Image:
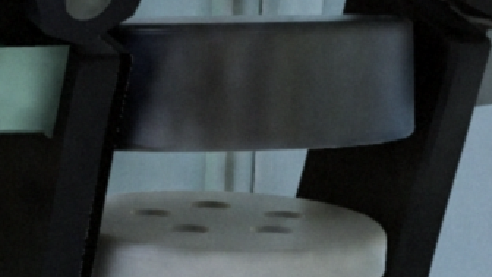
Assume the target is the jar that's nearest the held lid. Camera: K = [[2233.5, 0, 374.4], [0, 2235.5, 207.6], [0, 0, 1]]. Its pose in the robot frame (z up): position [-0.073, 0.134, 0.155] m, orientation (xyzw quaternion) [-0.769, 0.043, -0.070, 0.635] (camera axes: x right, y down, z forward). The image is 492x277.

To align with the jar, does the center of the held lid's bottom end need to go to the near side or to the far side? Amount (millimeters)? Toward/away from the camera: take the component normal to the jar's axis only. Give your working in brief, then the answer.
Leading end at (229, 138), jar at (221, 217)
Gap along the axis ≈ 9.5 mm
Pushed straight on, it lands at (226, 217)
Its miss has a component of 0.1 px to the far side
Scale that way ≈ 1.62 px/mm
Offset = 0.1 / 1.62 = 0.1 mm
=> Near side, 0.1 mm

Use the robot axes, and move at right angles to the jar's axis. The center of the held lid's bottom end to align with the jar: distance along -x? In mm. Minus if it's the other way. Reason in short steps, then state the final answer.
Move right ≈ -0.5 mm, along [1.00, -0.10, 0.00]
Move to the far side ≈ -0.1 mm, along [0.10, 1.00, 0.00]
x: -0.5 × 1.0 + -0.1 × 0.1 = -0.5 mm
=> 0.5

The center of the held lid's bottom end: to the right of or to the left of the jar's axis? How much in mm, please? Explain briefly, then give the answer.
Leading end at (229, 138), jar at (221, 217)
Gap along the axis ≈ 9.5 mm
Pushed straight on, it lands at (226, 217)
Its miss has a component of 4.6 px right
Scale that way ≈ 8.46 px/mm
Offset = 4.6 / 8.46 = 0.5 mm
=> Right, 0.5 mm

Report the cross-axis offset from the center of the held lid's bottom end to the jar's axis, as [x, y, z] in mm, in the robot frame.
[-0.5, 0.0, 0.0]

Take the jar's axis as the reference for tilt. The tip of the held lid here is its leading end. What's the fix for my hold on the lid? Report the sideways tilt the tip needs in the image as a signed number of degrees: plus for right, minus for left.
-4°

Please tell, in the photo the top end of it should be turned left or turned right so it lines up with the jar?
right

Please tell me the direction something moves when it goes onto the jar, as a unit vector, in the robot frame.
[0.00, 0.00, -1.00]

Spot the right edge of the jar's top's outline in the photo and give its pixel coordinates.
(387, 224)

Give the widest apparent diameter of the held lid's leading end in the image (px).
371 px

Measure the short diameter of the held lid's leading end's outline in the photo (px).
27 px

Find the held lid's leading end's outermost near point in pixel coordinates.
(227, 152)

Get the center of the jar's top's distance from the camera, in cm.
26.5 cm

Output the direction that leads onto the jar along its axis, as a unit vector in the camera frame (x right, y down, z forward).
[-0.05, 0.98, 0.18]

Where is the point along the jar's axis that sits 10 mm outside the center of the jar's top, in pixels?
(225, 134)
